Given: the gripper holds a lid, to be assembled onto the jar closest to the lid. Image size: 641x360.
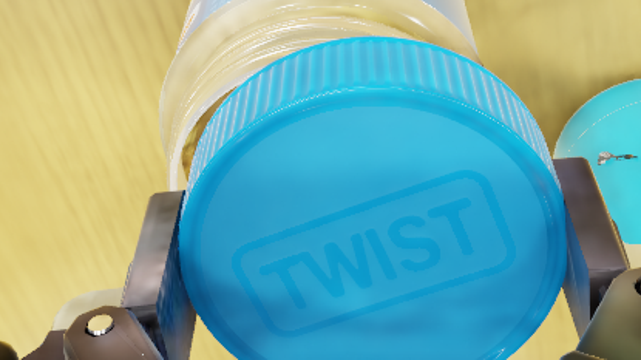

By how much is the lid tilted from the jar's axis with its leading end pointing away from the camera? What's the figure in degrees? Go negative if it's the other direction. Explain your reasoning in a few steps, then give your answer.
Leading end at [369, 202]
10 mm back along its center line: [371, 231]
If it were straight, that would be at [371, 234]
The difference has a component of 3.0 px nearer to the camera
At about 4.05 px/mm, that's 3.0 / 4.05 = 0.7 mm
Its tail end leans asin(0.7 / 10) = 4° that way, so its leading end points further from the camera
Answer: 4
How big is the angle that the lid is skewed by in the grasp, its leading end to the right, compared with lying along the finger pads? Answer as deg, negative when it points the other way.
-1
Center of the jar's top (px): [325, 193]
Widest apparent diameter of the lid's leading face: 364 px
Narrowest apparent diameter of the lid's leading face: 304 px
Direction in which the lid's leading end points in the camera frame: [0.03, -0.50, 0.87]
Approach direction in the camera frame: [0.03, -0.56, 0.83]
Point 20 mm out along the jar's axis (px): [325, 258]
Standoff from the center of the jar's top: 4.1 mm
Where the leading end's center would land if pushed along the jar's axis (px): [368, 190]
